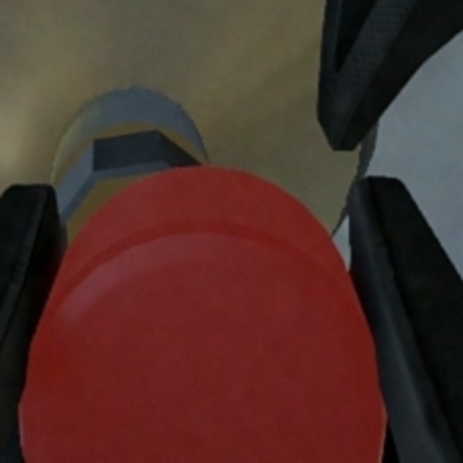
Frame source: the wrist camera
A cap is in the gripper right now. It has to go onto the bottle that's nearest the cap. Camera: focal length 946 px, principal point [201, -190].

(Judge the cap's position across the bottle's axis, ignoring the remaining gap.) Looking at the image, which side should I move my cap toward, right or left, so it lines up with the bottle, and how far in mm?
Left, 6.5 mm
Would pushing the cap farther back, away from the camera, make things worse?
No
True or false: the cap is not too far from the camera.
True
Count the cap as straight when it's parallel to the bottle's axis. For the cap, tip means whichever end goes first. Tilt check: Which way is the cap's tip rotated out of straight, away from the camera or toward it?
The tip is rotated 2° away from the camera.
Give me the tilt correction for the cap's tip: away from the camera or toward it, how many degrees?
Toward the camera, 2°
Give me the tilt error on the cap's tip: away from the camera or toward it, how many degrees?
Away from the camera, 2°
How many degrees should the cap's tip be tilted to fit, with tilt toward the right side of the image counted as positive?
-6°
